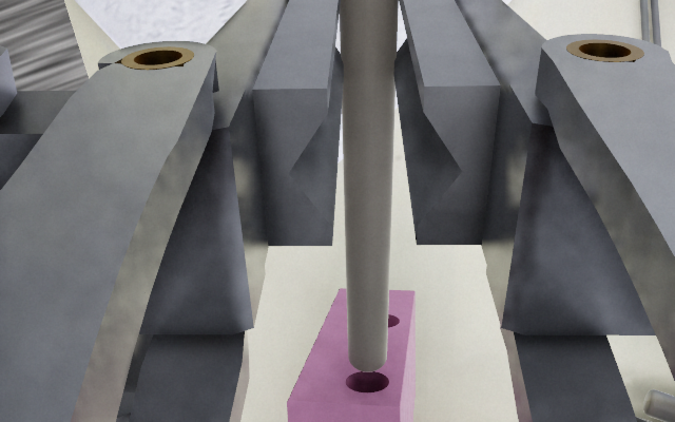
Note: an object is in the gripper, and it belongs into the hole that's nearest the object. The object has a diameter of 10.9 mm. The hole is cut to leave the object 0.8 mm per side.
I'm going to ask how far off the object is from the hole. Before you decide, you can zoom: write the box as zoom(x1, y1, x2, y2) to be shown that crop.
zoom(240, 202, 460, 422)
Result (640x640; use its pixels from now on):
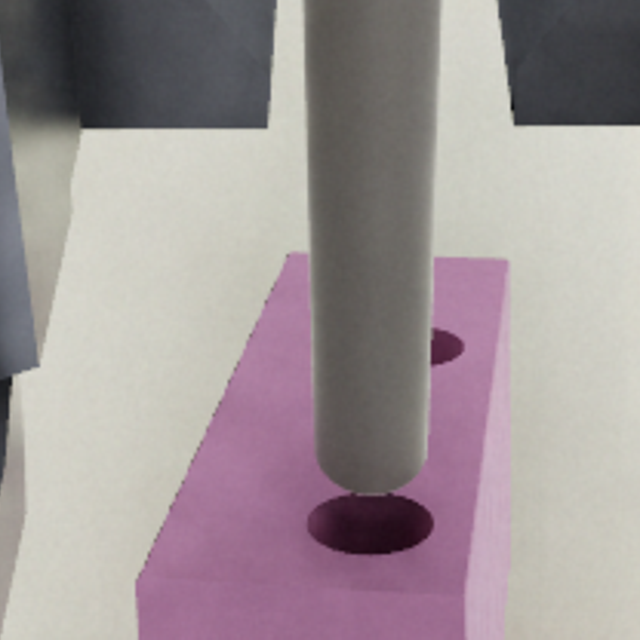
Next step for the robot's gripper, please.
Swing the object's back end 24.0 degrees away from the camera, pivoting on its leading end. Move the object 0.6 mm toward the camera. Then slide it straight in.
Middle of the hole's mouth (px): (370, 522)
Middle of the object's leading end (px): (370, 458)
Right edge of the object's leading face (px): (426, 458)
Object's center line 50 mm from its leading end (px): (372, 57)
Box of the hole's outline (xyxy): [306, 492, 434, 555]
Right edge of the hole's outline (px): (434, 522)
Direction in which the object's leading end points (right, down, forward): [0.03, 0.80, 0.61]
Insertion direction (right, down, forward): [0.03, 0.97, 0.23]
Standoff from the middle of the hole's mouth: 6.6 mm
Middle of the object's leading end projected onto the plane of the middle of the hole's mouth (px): (371, 519)
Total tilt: 24.0 degrees
